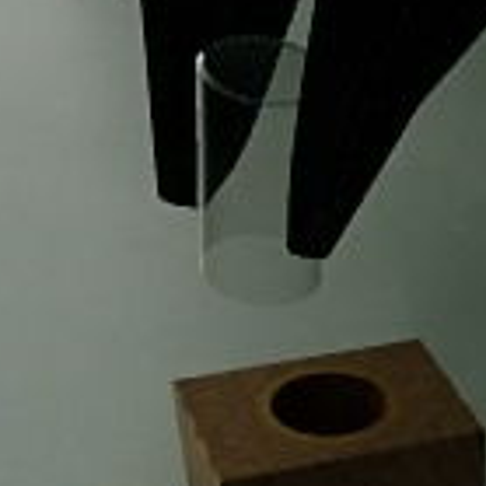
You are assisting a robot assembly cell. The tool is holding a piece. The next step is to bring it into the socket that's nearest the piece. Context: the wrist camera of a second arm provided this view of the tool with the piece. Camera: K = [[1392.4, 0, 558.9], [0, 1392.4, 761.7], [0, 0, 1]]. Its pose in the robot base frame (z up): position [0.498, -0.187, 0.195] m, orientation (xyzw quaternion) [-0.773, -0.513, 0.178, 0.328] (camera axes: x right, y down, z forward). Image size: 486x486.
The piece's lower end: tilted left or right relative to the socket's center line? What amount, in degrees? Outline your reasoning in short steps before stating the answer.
Lower end at [261, 270]
30 mm back along its center line: [263, 125]
If it were straight, that would be at [245, 115]
The difference has a component of 17.2 px right
At about 5.58 px/mm, that's 17.2 / 5.58 = 3.1 mm
Its top leans asin(3.1 / 30) = 6° that way, so its lower end points left
Answer: Left, 6 degrees
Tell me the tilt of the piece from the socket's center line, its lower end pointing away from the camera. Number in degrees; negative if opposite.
7
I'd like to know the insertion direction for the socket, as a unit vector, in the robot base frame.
[0.00, 0.00, -1.00]
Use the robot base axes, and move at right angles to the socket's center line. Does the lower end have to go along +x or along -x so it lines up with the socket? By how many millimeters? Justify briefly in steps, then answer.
Move right ≈ 11.5 mm, along [0.25, 0.97, 0.00]
Move farther from the camera ≈ -6.4 mm, along [-0.97, 0.25, 0.00]
x: 11.5 × 0.25 + -6.4 × -0.97 = 9.1 mm
Answer: +x, 9.1 mm
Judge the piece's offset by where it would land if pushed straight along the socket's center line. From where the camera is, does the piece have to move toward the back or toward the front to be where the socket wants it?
front
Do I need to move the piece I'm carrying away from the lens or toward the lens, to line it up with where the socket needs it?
I need to move it toward the lens.
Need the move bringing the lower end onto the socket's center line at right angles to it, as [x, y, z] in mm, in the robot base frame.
[9.1, 9.5, 0.0]
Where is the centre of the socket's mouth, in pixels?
[329, 403]
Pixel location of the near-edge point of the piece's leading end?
[262, 306]
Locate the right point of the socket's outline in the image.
[387, 401]
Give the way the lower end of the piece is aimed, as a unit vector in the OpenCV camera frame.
[-0.18, 0.60, 0.78]
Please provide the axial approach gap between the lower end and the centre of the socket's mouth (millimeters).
26.8 mm
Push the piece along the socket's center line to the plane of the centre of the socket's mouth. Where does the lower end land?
[273, 389]
